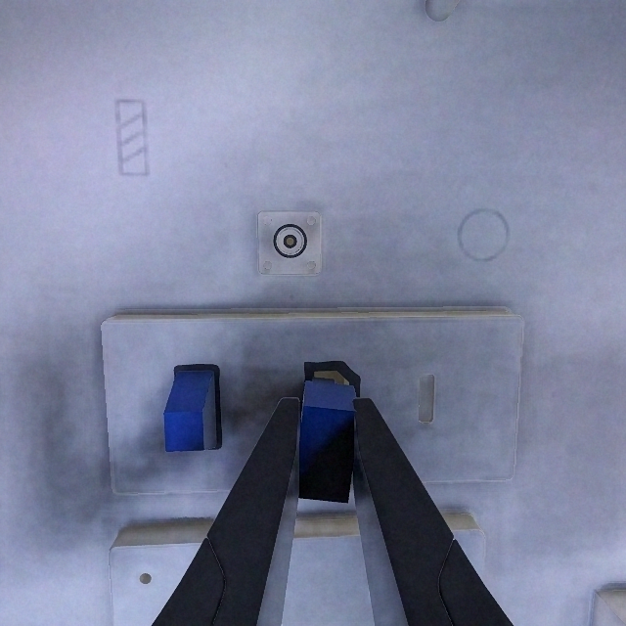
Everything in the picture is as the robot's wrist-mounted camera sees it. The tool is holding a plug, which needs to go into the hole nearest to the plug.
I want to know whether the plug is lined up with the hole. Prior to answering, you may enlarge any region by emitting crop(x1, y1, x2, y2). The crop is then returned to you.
crop(250, 350, 390, 490)
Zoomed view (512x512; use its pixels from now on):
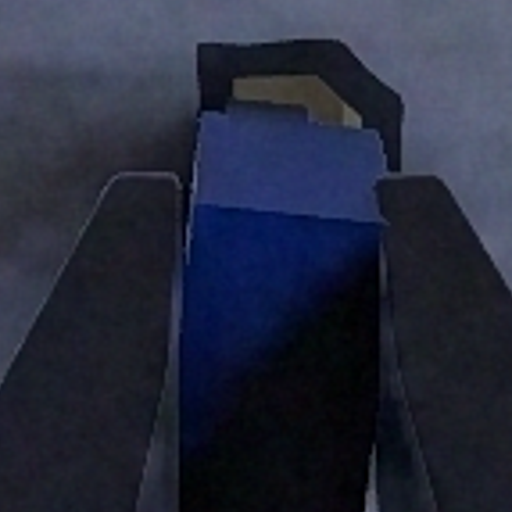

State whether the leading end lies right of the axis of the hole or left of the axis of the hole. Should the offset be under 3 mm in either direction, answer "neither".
neither

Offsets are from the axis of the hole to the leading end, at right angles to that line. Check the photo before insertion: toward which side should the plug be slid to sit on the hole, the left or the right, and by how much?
The right, 2.2 mm

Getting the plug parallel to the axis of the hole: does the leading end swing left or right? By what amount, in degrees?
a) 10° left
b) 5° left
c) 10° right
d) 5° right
b

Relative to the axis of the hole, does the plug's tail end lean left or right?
left

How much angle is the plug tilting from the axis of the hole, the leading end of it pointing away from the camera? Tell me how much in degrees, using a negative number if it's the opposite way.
-1
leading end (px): [268, 209]
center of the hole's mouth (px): [295, 195]
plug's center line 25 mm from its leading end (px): [276, 370]
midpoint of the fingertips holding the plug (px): [256, 223]
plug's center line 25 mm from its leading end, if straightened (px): [307, 357]
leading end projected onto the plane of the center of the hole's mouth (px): [264, 196]
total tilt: 5°
